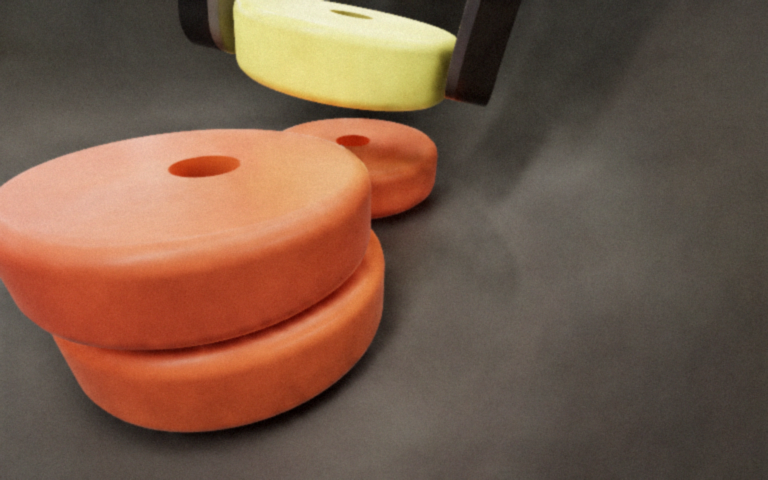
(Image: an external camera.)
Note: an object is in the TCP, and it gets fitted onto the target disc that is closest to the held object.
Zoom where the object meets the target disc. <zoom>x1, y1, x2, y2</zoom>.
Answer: <zoom>110, 0, 530, 420</zoom>
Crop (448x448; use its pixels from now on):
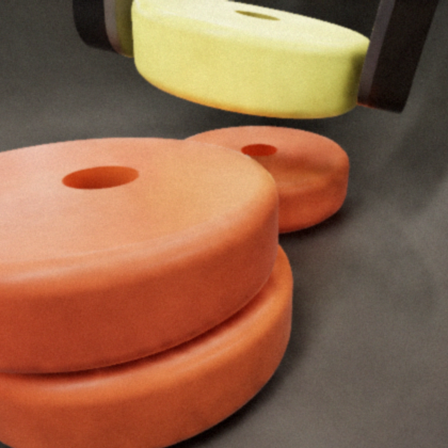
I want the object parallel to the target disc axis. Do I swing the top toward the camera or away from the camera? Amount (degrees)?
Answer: 3° away
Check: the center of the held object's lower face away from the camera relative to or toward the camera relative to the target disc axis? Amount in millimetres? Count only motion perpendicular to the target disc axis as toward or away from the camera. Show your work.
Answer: Lower end at (251, 84), target disc at (259, 147)
Gap along the axis ≈ 13.2 mm
Pushed straight on, it lands at (253, 158)
Its miss has a component of 11.0 px toward the camera
Scale that way ≈ 1.67 px/mm
Offset = 11.0 / 1.67 = 6.6 mm
Answer: 6.6 mm toward
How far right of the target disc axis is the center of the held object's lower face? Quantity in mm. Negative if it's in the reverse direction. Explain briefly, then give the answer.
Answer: Lower end at (251, 84), target disc at (259, 147)
Gap along the axis ≈ 13.2 mm
Pushed straight on, it lands at (253, 158)
Its miss has a component of 6.5 px left
Scale that way ≈ 5.07 px/mm
Offset = 6.5 / 5.07 = 1.3 mm
Answer: -1.3
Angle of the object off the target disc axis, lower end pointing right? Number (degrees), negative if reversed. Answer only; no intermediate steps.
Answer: -7
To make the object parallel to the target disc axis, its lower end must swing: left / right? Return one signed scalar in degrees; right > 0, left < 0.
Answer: +7
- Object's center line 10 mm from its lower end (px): (258, 17)
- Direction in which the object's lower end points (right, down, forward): [-0.17, 0.80, 0.58]
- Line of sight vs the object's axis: 77°
